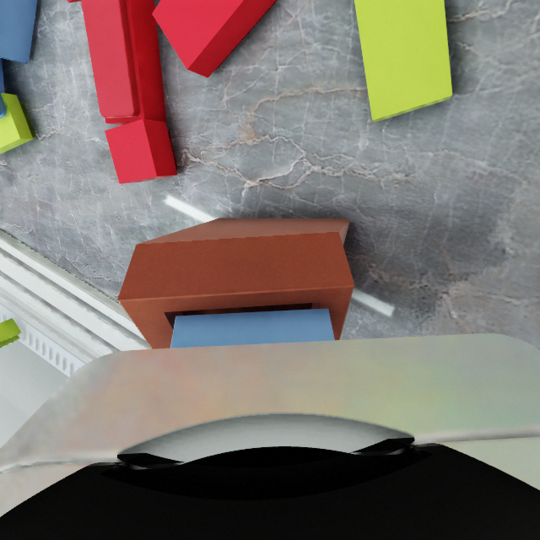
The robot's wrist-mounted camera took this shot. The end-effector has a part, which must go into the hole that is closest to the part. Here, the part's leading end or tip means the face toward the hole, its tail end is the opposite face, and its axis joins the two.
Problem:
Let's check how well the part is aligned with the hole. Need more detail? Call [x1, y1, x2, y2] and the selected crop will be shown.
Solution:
[130, 160, 440, 470]
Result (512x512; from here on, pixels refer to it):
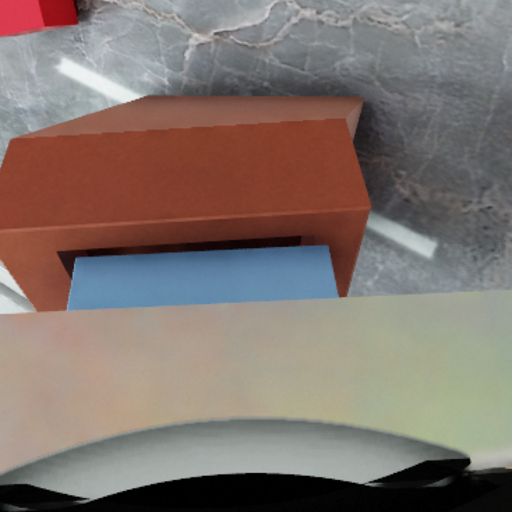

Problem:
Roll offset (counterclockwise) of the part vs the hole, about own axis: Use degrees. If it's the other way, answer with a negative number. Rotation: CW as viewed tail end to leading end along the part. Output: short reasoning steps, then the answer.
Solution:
Across its leading end, its midline runs from (89, 287) to (320, 275)
Matched to the hole, that would run from (90, 288) to (321, 274)
So it's rolled about 1° clockwise
Final answer: -1

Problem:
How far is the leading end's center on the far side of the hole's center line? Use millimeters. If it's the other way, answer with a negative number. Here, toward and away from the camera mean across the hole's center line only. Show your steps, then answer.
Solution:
Leading end at (205, 281), hole at (191, 276)
Gap along the axis ≈ 0.5 mm
Pushed straight in, it lands at (205, 279)
Its miss has a component of 3.4 px away from the camera
Scale that way ≈ 1.89 px/mm
Offset = 3.4 / 1.89 = 1.8 mm
Final answer: 1.8

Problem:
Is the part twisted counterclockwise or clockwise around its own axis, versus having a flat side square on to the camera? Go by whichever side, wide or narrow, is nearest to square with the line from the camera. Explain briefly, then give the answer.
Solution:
Across its leading end, its midline runs from (89, 287) to (320, 275)
Square to the camera, that would run from (88, 285) to (320, 277)
So it's rolled about 2° counterclockwise
Final answer: Counterclockwise

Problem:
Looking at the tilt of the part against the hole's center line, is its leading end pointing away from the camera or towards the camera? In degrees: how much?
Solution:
1° towards

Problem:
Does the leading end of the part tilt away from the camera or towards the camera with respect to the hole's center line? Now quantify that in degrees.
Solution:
1° towards

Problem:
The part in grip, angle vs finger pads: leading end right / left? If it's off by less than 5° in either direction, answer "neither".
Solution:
neither

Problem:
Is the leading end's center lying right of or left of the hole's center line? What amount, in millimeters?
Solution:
3.8 mm right

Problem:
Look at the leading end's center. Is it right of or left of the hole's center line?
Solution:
Right
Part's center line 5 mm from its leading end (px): (206, 298)
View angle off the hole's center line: 59°
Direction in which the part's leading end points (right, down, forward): [-0.05, -0.76, 0.64]
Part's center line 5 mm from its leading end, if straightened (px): (206, 297)
